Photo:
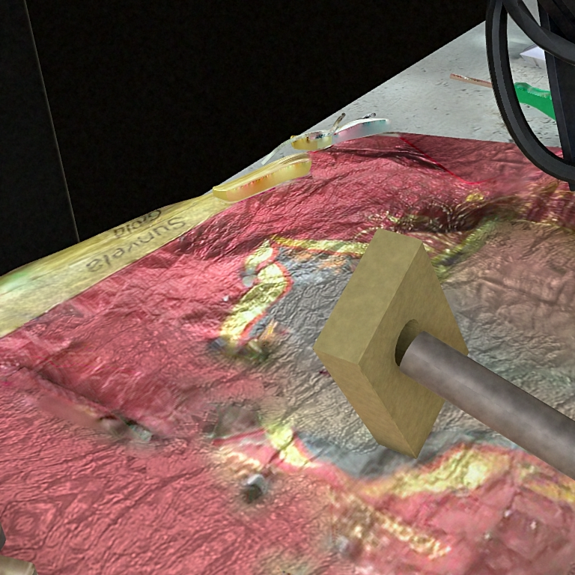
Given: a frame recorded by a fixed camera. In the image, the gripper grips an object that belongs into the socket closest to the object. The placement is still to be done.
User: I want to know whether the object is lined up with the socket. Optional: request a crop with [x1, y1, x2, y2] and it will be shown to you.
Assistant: [305, 250, 575, 520]
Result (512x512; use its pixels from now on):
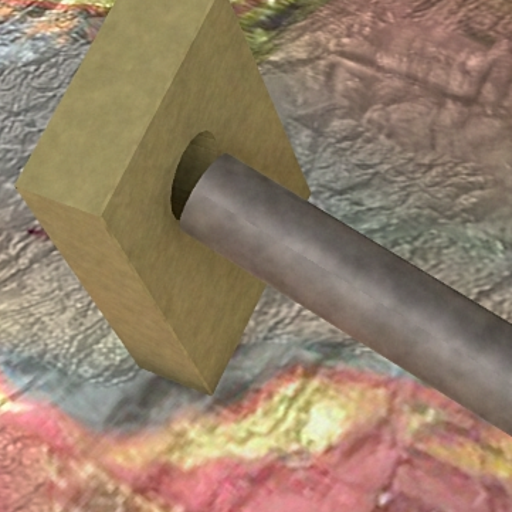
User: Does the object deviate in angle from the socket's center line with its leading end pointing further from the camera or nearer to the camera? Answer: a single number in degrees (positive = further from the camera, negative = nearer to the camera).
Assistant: -8
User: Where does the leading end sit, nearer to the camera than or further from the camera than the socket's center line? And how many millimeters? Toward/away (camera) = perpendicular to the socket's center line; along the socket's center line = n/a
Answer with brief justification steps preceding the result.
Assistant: Leading end at [205, 192], socket at [194, 175]
Gap along the axis ≈ 5.9 mm
Pushed straight in, it lands at [184, 184]
Its miss has a component of 6.7 px nearer to the camera
Scale that way ≈ 1.61 px/mm
Offset = 6.7 / 1.61 = 4.2 mm
=> 4.2 mm nearer
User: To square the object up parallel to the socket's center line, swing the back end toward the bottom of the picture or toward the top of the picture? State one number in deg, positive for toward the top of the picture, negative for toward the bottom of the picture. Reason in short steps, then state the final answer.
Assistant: Leading end at [205, 192]
50 mm back along its center line: [381, 300]
If it were straight, that would be at [393, 256]
The difference has a component of 45.6 px toward the bottom of the picture
At about 4.26 px/mm, that's 45.6 / 4.26 = 10.7 mm
Its back end leans asin(10.7 / 50) = 12° that way, so its leading end points toward the top of the picture
=> +12
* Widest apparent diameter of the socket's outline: 94 px
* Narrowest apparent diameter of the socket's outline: 37 px
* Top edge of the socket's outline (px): [209, 130]
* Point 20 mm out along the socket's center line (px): [266, 200]
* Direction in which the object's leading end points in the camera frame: [-0.79, -0.49, 0.37]
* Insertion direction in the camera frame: [-0.82, -0.27, 0.51]
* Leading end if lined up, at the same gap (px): [215, 182]
